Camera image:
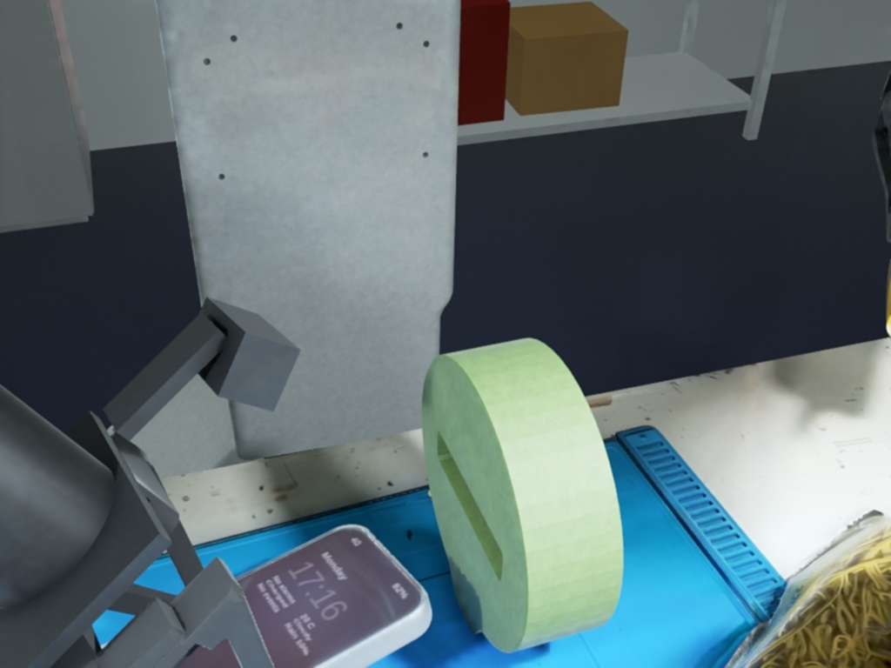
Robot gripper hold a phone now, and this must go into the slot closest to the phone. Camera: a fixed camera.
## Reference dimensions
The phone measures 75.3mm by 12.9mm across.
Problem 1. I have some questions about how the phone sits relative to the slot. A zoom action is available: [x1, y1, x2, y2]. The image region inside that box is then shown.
[120, 198, 590, 668]
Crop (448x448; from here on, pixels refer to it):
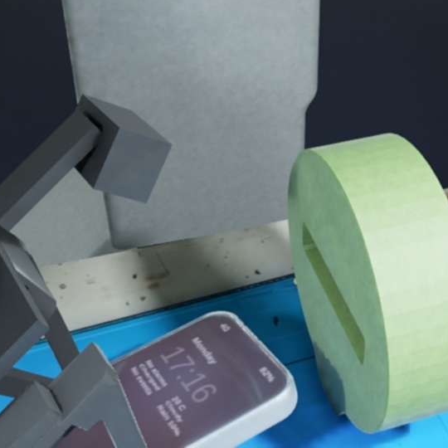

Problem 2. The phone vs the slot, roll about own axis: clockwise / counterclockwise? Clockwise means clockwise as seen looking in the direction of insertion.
counterclockwise

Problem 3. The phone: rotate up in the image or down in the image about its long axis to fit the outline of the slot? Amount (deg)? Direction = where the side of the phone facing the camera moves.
13 degrees down

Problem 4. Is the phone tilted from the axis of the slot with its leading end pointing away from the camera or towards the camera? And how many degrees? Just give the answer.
5 degrees away

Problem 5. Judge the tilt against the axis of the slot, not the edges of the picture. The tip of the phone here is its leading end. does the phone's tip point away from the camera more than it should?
yes

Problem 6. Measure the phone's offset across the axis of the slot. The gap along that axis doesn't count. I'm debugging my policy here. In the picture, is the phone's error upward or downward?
Downward

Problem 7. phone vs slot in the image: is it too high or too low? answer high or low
low

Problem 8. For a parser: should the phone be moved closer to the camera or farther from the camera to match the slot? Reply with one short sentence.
It should be moved closer to the camera.

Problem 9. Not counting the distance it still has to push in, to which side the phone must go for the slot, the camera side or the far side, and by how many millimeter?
To the camera side, 9.8 mm.

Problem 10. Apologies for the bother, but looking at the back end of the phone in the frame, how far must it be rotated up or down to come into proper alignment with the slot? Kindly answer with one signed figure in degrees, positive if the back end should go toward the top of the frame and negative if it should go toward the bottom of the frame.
+13°

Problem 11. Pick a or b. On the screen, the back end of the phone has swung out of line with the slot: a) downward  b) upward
a
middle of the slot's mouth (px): x=331, y=289
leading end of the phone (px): x=265, y=351
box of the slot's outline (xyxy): [302, 219, 365, 368]
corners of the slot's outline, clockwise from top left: x=302, y=219, x=365, y=339, x=363, y=368, x=302, y=246
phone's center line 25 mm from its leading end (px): x=216, y=377
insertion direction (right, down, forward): [0.94, -0.18, 0.28]

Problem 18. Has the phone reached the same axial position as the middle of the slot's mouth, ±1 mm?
no
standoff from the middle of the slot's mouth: 34.3 mm
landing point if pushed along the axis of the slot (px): x=336, y=333
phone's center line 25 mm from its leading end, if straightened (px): x=211, y=364
